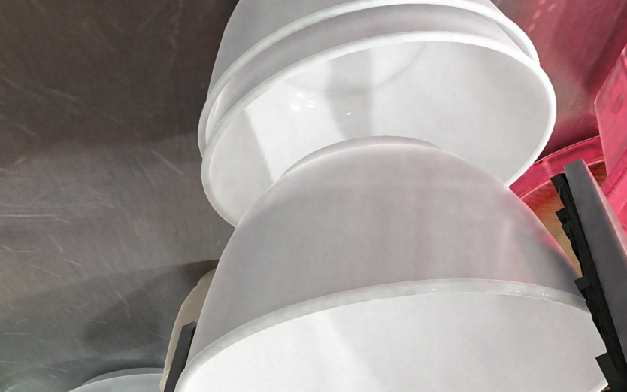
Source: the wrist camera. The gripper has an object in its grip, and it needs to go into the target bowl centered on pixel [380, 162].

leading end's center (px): x=368, y=200
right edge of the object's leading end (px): x=469, y=180
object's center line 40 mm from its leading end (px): x=392, y=351
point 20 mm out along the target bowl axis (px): x=399, y=230
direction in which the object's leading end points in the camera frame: [-0.08, -0.77, 0.63]
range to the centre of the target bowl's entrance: 18.4 cm
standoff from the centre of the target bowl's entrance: 9.8 mm
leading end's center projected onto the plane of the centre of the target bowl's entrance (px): x=360, y=168
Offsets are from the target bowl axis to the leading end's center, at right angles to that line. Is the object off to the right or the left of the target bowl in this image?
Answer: The left
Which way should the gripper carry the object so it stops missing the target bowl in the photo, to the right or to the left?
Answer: It should carry it to the right.
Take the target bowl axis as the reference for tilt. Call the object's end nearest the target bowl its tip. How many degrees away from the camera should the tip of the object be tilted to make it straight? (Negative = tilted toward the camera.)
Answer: -5°
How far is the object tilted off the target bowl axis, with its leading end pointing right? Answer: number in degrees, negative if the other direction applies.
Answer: 4
